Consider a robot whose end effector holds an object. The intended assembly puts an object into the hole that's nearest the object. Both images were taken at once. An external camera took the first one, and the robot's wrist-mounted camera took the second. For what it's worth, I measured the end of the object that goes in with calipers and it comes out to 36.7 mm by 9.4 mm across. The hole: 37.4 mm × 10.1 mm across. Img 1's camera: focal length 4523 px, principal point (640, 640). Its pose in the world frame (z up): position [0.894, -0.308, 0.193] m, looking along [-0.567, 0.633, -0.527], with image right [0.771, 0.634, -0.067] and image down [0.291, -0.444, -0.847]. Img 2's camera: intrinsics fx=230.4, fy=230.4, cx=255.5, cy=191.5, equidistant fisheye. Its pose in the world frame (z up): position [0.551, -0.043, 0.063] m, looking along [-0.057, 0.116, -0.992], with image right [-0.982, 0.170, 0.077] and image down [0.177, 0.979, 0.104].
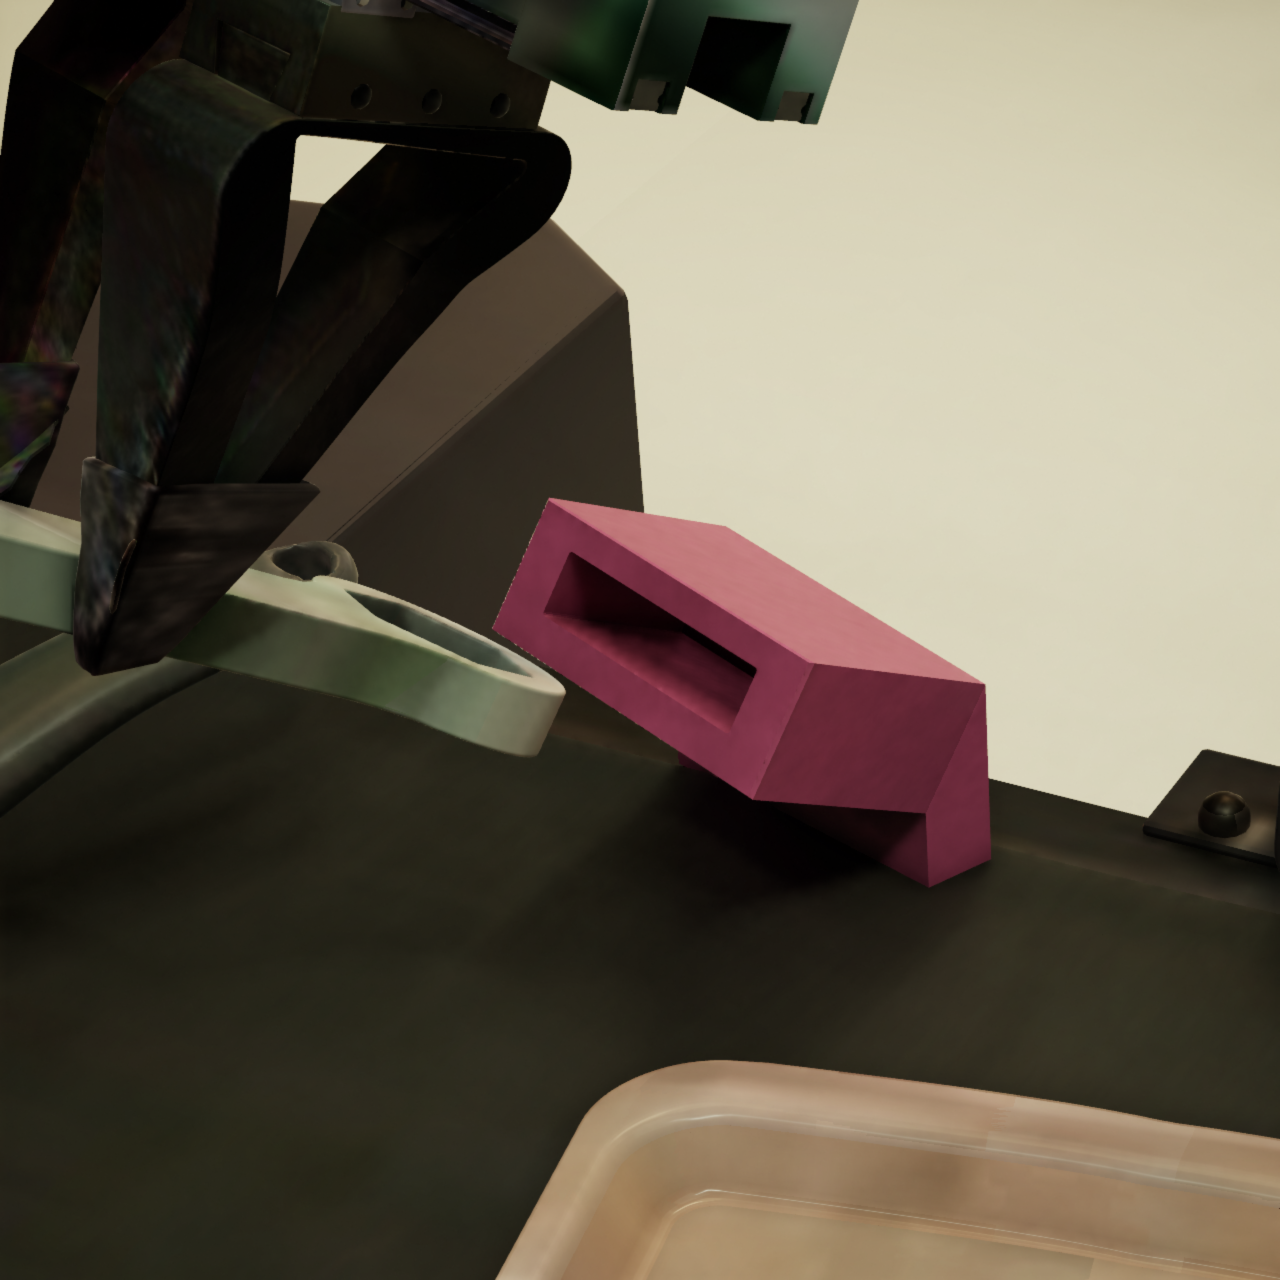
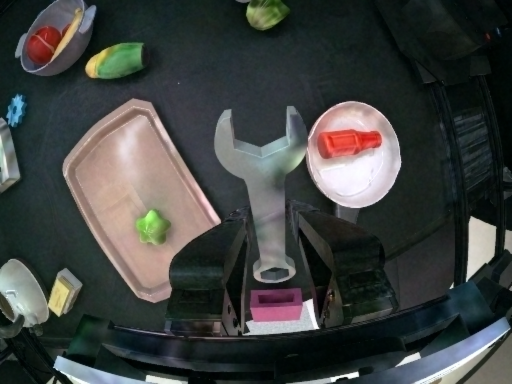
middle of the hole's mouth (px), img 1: (648, 641)
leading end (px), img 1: (503, 685)
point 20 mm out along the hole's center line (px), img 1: (559, 630)
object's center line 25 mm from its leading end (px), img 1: (395, 657)
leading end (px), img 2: (275, 278)
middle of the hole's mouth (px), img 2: (276, 298)
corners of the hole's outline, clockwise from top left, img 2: (258, 294), (294, 293), (294, 301), (257, 303)
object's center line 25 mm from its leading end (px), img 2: (274, 266)
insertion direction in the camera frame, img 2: [0.07, 0.79, 0.61]
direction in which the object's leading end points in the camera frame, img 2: [0.10, 0.72, 0.69]
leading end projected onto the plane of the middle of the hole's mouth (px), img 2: (275, 291)
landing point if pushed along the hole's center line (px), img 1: (627, 698)
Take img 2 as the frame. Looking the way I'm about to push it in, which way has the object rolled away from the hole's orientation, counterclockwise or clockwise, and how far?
Counterclockwise, 3°.
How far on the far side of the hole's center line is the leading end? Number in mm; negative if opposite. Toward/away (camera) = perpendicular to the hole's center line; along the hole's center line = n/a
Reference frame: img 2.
8.6
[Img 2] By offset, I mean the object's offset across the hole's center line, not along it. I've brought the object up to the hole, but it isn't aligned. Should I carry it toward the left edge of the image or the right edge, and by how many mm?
The right edge, 0.9 mm
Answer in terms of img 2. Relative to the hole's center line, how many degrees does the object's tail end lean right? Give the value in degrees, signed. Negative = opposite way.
-1
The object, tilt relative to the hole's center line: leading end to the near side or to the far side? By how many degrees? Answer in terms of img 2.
6 degrees to the far side
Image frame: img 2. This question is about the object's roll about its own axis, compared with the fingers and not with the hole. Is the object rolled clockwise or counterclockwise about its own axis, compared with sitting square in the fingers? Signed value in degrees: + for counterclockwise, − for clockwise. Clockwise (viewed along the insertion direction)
1
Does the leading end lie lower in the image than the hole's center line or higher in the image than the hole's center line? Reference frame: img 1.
lower
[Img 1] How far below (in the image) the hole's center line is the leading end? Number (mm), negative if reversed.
8.3
